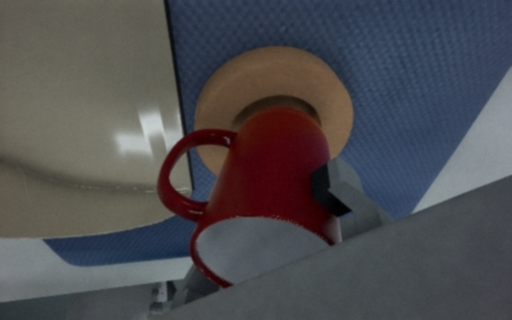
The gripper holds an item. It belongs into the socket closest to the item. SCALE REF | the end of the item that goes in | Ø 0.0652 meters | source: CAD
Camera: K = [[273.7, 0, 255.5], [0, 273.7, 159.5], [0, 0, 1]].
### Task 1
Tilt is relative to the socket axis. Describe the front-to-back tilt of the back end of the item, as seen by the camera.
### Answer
Leaning toward the camera

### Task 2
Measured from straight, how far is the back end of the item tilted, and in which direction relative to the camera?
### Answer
9°, toward the camera

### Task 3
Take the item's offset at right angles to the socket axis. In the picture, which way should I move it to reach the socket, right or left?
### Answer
left

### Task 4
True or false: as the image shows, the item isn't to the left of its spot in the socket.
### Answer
True

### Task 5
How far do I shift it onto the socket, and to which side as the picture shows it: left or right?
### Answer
2.8 mm to the left

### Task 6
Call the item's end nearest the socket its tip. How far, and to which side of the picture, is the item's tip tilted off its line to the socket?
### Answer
14° to the right
